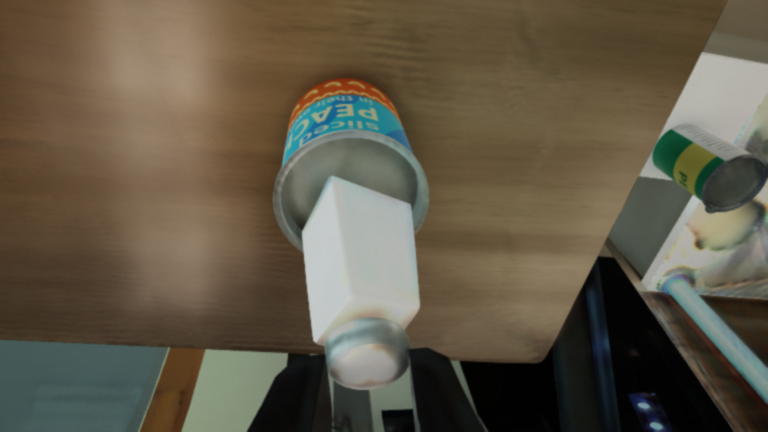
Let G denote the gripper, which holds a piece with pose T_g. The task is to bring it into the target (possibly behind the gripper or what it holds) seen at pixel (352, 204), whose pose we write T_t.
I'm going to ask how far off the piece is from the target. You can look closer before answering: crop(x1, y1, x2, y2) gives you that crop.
crop(170, 42, 560, 432)
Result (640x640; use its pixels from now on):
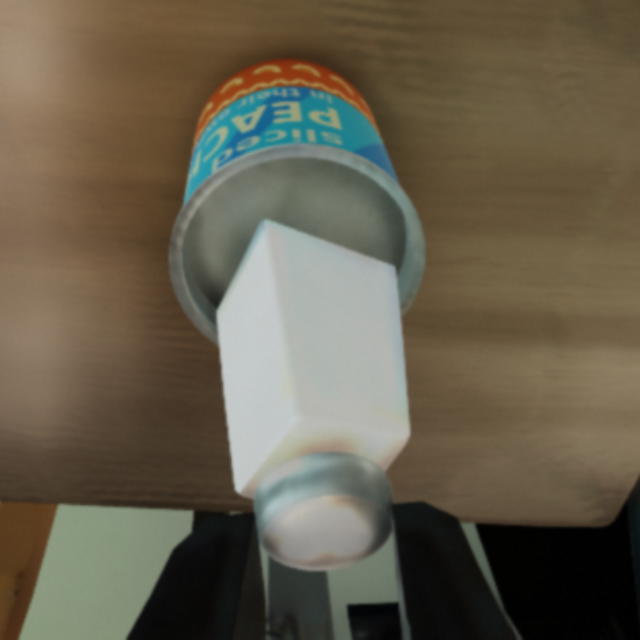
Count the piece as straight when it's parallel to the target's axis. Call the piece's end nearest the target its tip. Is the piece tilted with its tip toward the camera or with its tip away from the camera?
It's tilted 7.0° with its tip toward the camera.
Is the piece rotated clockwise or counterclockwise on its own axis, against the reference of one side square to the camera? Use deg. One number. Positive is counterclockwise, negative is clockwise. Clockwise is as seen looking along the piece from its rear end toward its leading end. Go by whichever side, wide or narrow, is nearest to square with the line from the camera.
-31.5
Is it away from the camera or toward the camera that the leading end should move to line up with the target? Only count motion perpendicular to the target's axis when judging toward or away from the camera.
Toward
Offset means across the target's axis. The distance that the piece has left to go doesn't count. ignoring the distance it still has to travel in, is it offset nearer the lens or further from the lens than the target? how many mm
further from the lens, 3.8 mm
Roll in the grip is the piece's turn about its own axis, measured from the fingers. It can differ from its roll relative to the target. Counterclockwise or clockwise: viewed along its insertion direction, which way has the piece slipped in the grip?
It has slipped clockwise in the grip.
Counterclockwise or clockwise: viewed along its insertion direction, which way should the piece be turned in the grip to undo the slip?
It should be turned counterclockwise in the grip.
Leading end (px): (303, 289)
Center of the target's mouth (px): (299, 266)
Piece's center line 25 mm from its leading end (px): (311, 357)
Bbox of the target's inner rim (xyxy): [180, 157, 414, 358]
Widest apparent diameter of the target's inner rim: 234 px
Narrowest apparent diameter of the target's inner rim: 199 px
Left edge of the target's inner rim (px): (182, 277)
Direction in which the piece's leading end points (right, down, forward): [-0.12, -0.63, 0.77]
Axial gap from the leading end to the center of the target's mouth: 5.3 mm
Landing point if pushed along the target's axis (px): (302, 278)
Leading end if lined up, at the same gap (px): (300, 276)
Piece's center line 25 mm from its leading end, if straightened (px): (308, 347)
